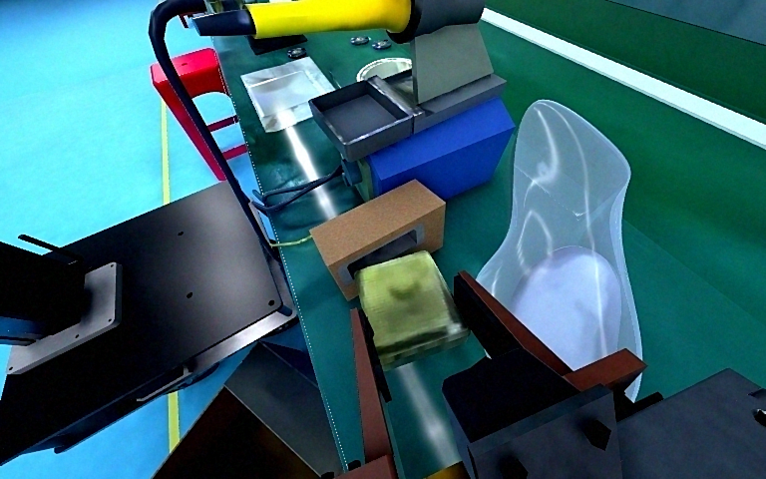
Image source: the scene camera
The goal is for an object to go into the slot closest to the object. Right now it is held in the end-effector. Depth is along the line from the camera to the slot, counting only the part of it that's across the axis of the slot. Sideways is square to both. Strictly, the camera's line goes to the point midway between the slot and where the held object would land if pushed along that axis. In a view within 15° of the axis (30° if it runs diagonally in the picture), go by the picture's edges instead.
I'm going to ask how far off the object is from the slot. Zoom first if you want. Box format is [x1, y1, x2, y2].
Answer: [350, 190, 530, 370]
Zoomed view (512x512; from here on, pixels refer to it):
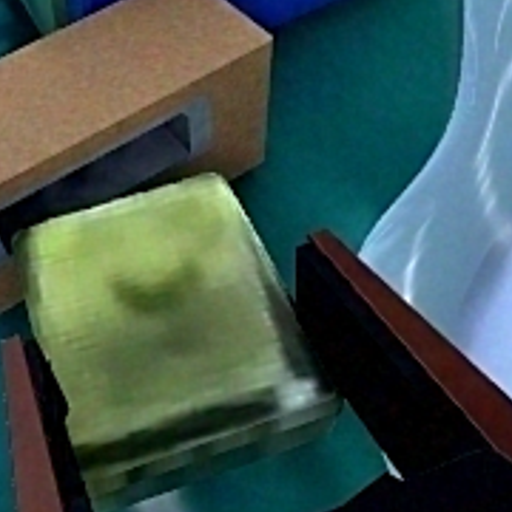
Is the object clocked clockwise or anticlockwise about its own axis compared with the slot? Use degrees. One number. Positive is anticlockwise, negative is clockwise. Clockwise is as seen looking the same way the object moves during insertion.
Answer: -3.2
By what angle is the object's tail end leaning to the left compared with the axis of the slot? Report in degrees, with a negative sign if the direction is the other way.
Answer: 12.5
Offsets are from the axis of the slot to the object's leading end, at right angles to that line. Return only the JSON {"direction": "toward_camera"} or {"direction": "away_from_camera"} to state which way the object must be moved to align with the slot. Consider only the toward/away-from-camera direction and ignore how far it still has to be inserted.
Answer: {"direction": "toward_camera"}
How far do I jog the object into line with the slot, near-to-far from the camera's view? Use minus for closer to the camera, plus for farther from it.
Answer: -2.2 mm
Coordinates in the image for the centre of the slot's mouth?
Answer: (97, 183)
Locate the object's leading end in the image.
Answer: (117, 214)
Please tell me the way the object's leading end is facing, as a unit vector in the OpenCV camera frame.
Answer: [-0.28, -0.69, 0.67]
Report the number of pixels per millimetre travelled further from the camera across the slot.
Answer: 2.2
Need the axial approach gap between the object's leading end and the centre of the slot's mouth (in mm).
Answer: 10.2
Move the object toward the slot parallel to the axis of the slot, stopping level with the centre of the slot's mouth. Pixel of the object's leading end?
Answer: (98, 188)
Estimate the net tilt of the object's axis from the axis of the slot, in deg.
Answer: 13.0
